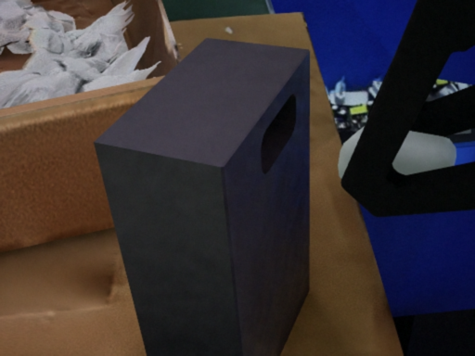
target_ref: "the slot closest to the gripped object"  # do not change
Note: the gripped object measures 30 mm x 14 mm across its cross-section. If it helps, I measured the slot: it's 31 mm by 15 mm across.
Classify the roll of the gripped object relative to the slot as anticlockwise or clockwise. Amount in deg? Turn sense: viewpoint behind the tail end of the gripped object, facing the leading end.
clockwise, 20 deg

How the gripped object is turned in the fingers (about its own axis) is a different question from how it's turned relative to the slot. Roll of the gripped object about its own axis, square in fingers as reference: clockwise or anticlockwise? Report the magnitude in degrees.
clockwise, 21 deg

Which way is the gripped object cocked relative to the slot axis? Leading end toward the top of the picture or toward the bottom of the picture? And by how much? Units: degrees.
up, 1 deg

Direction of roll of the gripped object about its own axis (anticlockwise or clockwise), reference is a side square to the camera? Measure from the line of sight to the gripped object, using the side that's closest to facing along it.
anticlockwise

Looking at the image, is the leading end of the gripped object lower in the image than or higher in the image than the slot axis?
lower

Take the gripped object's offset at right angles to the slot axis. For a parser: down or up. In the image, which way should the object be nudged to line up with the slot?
up
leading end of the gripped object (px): (347, 150)
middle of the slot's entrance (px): (279, 132)
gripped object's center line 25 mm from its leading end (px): (434, 167)
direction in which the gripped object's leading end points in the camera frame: [-0.92, -0.20, 0.34]
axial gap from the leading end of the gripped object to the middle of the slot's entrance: 2.14 cm
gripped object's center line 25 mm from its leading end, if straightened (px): (434, 165)
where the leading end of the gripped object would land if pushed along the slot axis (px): (278, 139)
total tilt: 1 deg
